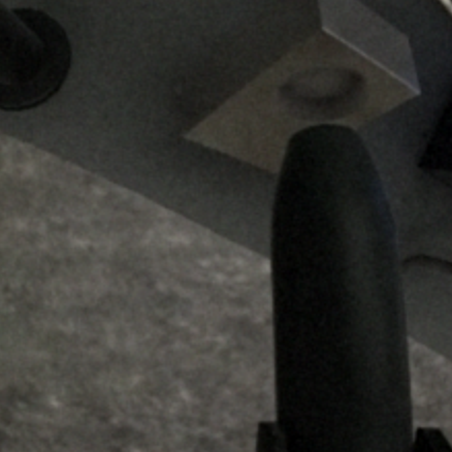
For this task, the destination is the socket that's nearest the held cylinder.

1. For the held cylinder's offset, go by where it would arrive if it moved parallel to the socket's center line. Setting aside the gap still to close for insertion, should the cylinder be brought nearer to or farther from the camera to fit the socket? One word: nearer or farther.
farther
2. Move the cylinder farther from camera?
Yes
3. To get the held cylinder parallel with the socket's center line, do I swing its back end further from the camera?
no
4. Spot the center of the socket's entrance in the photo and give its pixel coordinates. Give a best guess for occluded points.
x=322, y=94
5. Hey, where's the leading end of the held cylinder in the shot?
x=324, y=140
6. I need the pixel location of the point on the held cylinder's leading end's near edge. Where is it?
x=322, y=120
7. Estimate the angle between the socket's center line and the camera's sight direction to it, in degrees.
52 deg
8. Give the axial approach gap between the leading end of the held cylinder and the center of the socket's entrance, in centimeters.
2.52 cm
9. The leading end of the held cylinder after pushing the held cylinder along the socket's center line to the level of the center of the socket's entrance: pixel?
x=317, y=81
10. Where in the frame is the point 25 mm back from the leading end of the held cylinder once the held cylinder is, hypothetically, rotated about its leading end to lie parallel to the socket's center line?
x=331, y=208
